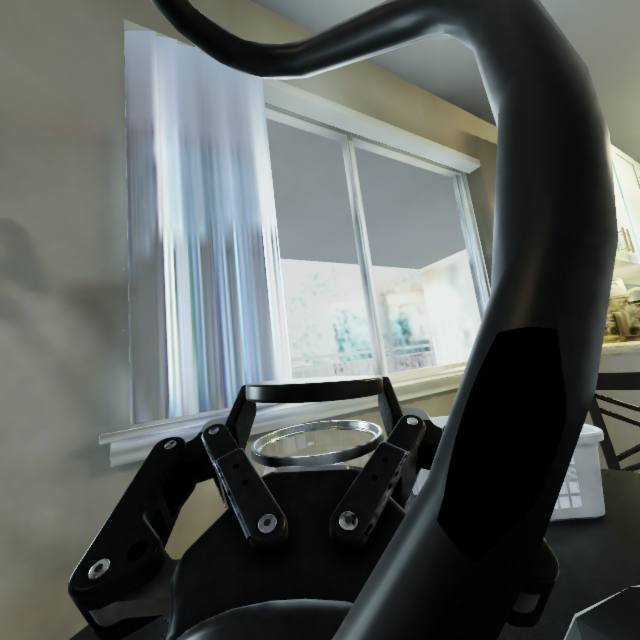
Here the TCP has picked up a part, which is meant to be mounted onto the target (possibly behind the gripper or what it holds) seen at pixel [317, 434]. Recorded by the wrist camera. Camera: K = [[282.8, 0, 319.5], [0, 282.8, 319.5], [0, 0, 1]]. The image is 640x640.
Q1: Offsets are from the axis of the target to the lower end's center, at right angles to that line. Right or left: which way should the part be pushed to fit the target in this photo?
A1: It should be pushed to the left.
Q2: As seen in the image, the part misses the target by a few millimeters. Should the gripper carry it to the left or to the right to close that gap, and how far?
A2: To the left, 2 mm
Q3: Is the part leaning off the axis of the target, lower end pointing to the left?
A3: Yes
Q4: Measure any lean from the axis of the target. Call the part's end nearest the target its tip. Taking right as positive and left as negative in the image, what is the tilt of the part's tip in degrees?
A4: -4°
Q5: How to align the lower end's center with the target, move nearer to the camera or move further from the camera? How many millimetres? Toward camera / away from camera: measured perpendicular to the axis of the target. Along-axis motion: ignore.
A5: Can't tell exactly from this view: probably between 12 mm nearer and 1 mm nearer. A closer look or another angle would help.
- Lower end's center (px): (315, 394)
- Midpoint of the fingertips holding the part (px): (316, 383)
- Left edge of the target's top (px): (251, 443)
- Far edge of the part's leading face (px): (314, 389)
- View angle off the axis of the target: 77 deg
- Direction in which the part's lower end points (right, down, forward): [0.06, 0.98, -0.17]
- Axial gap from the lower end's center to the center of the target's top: 23 mm
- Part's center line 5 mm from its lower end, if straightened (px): (314, 386)
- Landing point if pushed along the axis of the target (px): (319, 433)
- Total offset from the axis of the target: 3 mm
